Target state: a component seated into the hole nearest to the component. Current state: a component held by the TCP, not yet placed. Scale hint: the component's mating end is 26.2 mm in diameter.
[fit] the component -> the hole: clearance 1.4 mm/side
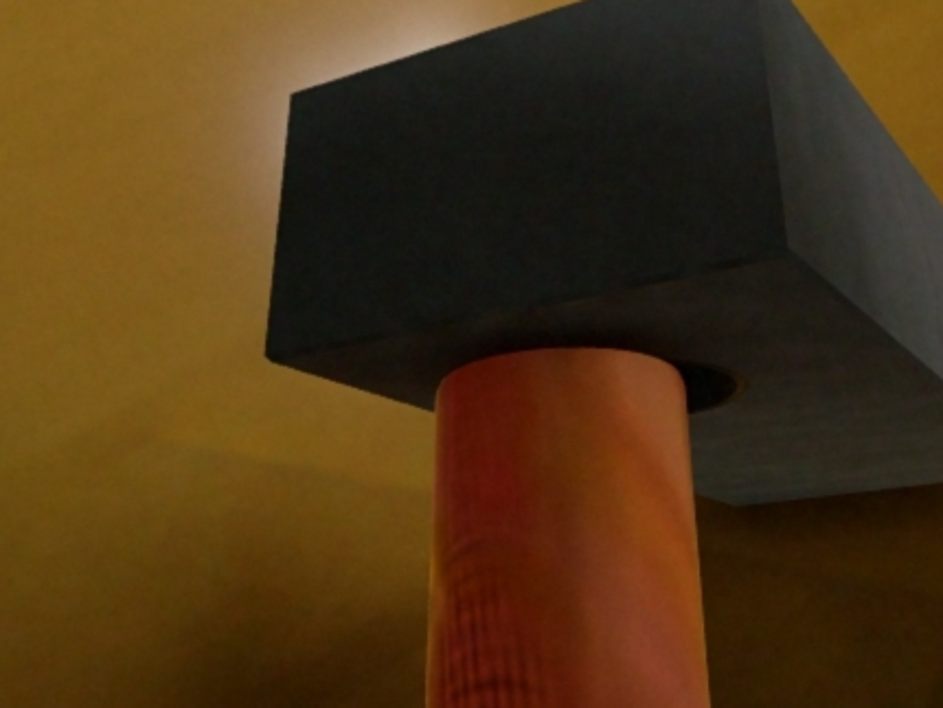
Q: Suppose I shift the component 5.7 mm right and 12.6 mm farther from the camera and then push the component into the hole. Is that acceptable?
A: No. Tilt the component's back end 3 degrees farther from the camera, pivoting on its leading end. Then make that move, and slide it straight in.
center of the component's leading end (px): [560, 386]
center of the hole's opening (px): [612, 394]
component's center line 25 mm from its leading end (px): [569, 650]
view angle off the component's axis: 74 degrees
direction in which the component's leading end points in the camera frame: [-0.05, -0.85, 0.52]
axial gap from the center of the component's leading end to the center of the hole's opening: 1.9 mm
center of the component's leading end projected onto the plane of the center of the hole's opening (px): [560, 368]
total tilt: 3 degrees
